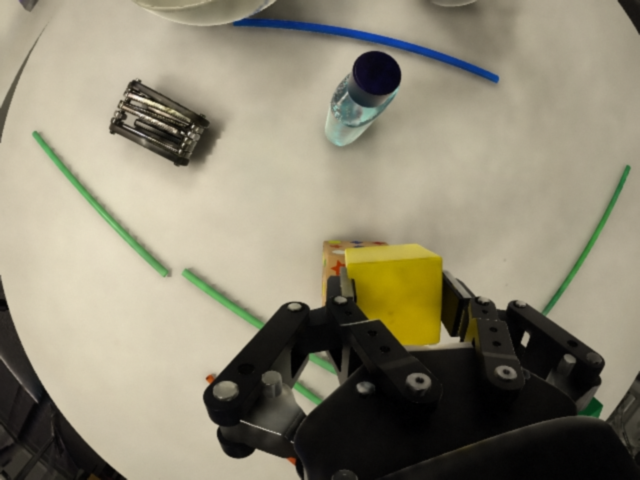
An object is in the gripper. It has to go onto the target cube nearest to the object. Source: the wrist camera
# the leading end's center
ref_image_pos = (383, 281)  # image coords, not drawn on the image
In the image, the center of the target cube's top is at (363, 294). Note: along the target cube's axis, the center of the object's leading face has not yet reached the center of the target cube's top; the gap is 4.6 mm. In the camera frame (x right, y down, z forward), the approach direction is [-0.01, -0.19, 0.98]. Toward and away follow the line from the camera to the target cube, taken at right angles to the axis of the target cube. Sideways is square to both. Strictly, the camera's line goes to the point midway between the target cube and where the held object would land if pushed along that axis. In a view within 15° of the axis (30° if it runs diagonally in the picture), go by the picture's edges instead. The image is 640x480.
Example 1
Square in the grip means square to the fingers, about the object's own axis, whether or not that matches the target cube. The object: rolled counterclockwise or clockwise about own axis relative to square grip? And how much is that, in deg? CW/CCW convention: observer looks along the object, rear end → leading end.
counterclockwise, 6°

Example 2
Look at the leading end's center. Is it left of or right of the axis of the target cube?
right

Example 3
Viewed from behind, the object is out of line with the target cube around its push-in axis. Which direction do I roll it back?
Clockwise

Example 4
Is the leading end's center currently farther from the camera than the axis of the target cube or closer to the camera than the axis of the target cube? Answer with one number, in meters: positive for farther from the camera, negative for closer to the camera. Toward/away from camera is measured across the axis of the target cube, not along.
-0.0034

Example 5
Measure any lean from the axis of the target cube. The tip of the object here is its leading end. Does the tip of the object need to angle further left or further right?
Further left

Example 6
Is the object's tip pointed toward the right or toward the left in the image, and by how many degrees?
Toward the right, 2°

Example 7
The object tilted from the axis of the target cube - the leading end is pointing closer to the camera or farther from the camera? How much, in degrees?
farther, 5°

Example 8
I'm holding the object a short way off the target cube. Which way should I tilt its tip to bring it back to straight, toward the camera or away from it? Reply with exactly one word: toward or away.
toward

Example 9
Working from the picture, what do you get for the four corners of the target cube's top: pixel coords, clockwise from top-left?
(327, 255), (405, 258), (394, 328), (322, 327)

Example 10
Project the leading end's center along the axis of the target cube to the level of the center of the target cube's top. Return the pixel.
(381, 279)

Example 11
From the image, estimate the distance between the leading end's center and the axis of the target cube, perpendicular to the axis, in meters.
0.0164 m
